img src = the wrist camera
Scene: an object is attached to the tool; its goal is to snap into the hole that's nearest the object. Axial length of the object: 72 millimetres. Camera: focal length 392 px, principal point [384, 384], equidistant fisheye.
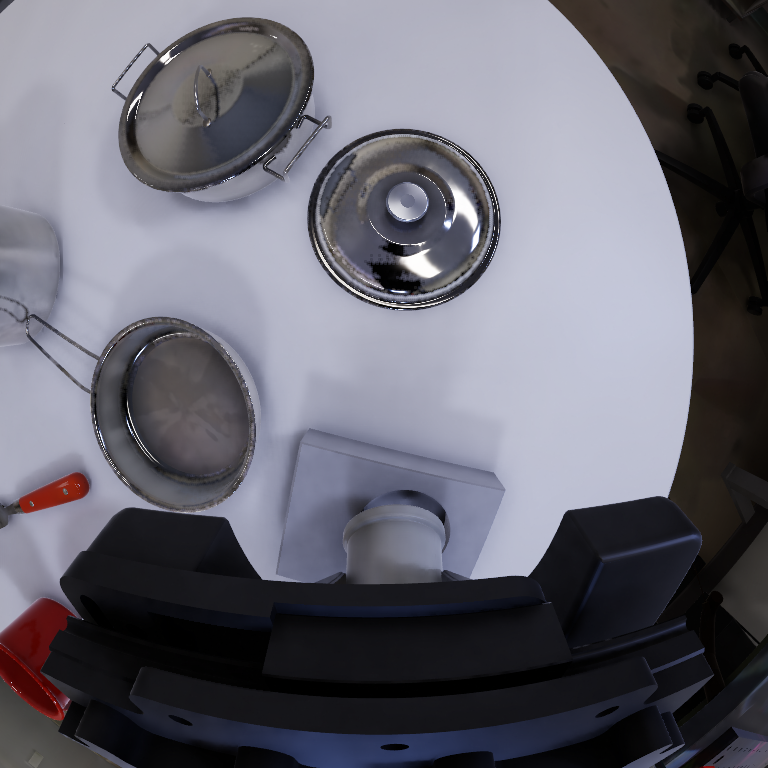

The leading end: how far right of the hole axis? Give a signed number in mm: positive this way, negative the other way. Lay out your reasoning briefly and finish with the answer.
Leading end at [393, 534], hole at [402, 534]
Gap along the axis ≈ 12.4 mm
Pushed straight in, it lands at [393, 521]
Its miss has a component of 8.1 px left
Scale that way ≈ 2.09 px/mm
Offset = 8.1 / 2.09 = 3.9 mm
Answer: -3.9

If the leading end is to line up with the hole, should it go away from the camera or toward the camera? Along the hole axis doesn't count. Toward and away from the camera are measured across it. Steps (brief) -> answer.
Leading end at [393, 534], hole at [402, 534]
Gap along the axis ≈ 12.4 mm
Pushed straight in, it lands at [393, 521]
Its miss has a component of 13.8 px toward the camera
Scale that way ≈ 1.77 px/mm
Offset = 13.8 / 1.77 = 7.8 mm
Answer: Away

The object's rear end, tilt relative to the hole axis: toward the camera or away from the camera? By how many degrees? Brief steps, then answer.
Leading end at [393, 534]
20 mm back along its center line: [394, 573]
If it were straight, that would be at [394, 559]
The difference has a component of 16.4 px away from the camera
At about 1.92 px/mm, that's 16.4 / 1.92 = 8.5 mm
Its rear end leans asin(8.5 / 20) = 25° that way, so its leading end points toward the camera
Answer: Away, 25°
